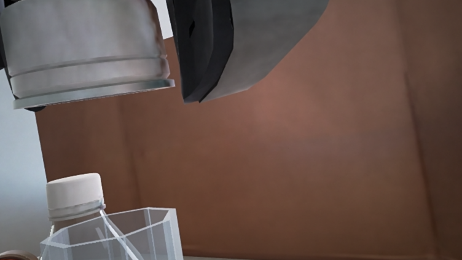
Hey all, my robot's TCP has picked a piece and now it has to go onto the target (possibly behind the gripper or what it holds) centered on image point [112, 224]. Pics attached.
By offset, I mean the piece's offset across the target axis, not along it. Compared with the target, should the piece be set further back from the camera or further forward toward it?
Further forward

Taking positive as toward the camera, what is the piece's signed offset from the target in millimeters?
-3 mm

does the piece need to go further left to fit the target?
yes

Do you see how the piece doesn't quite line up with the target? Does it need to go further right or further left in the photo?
It needs to go further left.

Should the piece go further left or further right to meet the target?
left

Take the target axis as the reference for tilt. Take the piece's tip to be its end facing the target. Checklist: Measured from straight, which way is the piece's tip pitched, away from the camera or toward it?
The tip is pitched 5° away from the camera.

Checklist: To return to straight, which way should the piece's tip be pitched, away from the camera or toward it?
The tip should be pitched 5° toward the camera.
